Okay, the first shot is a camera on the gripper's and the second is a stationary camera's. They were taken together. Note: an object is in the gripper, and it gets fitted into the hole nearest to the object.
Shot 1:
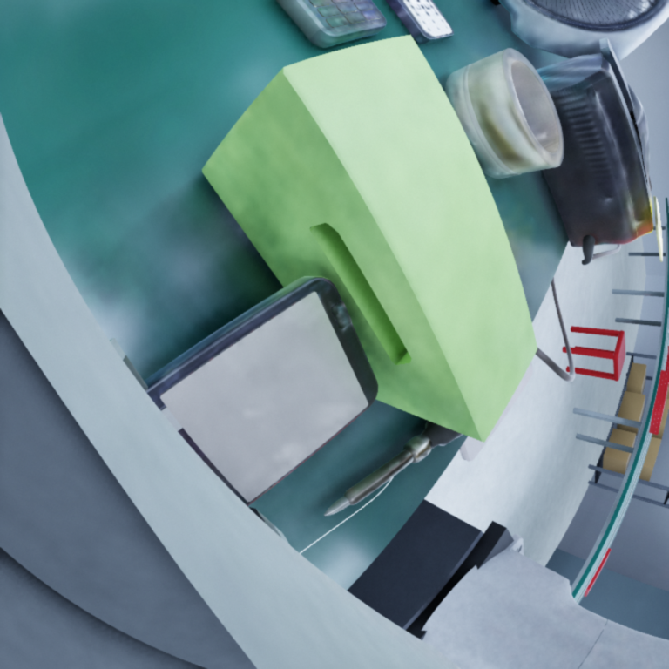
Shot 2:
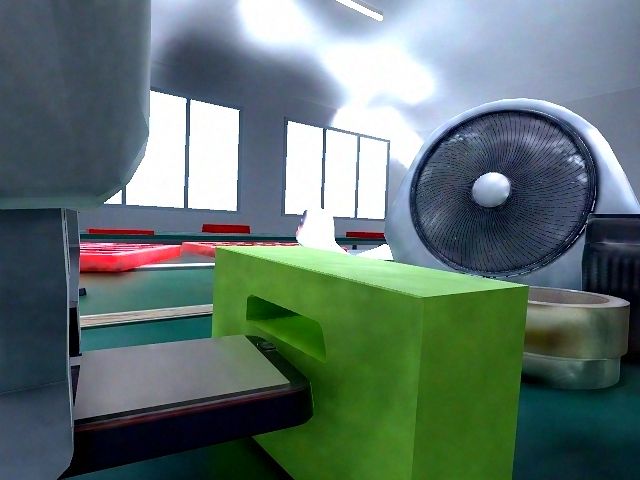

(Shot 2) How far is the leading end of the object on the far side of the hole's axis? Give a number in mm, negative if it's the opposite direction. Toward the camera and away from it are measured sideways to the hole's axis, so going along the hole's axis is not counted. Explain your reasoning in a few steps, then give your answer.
Shot 2: leading end at [286, 369], hole at [281, 323]
Shot 1: leading end at [354, 339], hole at [367, 303]
Let g be the gap along the axis, d the offset away from shot 2's camera, and s the offset downward in shot 2
s ≈ 14.7 mm
In shot 2 it looks -0.2 mm out along the axis: 0.86 g + 0.51 d - 0.03 s = -0.2
In shot 1 it looks 4.8 mm across the axis (right is positive): -0.99 d - 0.14 s = 4.8
Solving: g = 4.4 mm, d = -6.9 mm
=> -6.9

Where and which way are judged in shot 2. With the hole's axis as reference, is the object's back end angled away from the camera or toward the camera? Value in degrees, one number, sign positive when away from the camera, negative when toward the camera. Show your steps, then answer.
If it were straight, the object would be seen about 59° from end-on
It's seen about 68° from end-on
Its back end leans 68 - 59 = 9° away from the camera, so its leading end points toward the camera
=> 9

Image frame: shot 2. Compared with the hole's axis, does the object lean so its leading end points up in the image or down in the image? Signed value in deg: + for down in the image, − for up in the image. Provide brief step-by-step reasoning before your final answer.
Leading end at [286, 369]
50 mm back along its center line: [109, 396]
If it were straight, that would be at [112, 404]
The difference has a component of 7.2 px up in the image
At about 4.15 px/mm, that's 7.2 / 4.15 = 1.7 mm
Its back end leans asin(1.7 / 50) = 2° that way, so its leading end points down in the image
=> 2
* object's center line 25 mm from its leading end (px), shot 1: [292, 385]
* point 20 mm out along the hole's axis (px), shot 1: [320, 352]
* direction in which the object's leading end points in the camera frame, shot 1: [0.74, -0.54, 0.39]
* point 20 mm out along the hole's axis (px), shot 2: [226, 330]
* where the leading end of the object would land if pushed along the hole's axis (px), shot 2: [298, 366]
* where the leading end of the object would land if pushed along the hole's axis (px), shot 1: [362, 329]
